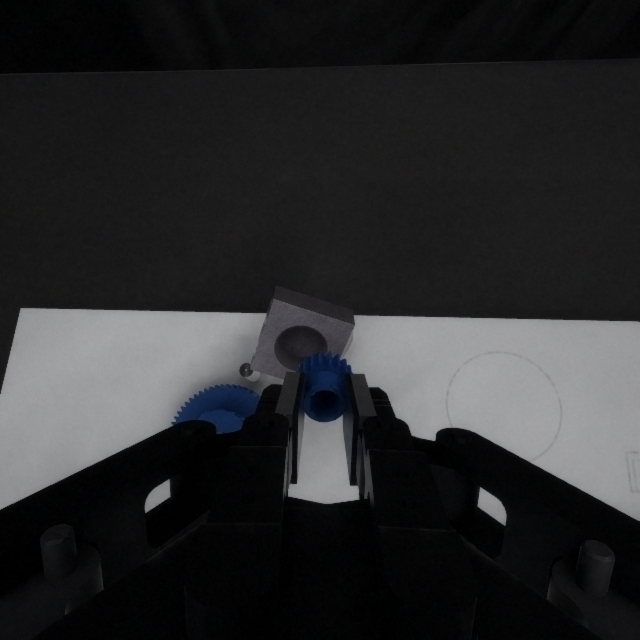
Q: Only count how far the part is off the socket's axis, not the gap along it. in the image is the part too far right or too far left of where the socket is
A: too far right
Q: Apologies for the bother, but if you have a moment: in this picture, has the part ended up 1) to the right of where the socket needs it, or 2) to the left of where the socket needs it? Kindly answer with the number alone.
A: 1
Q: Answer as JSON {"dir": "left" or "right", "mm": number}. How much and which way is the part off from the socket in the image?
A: {"dir": "right", "mm": 10.1}
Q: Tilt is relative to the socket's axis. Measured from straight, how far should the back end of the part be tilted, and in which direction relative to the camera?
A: 6°, away from the camera
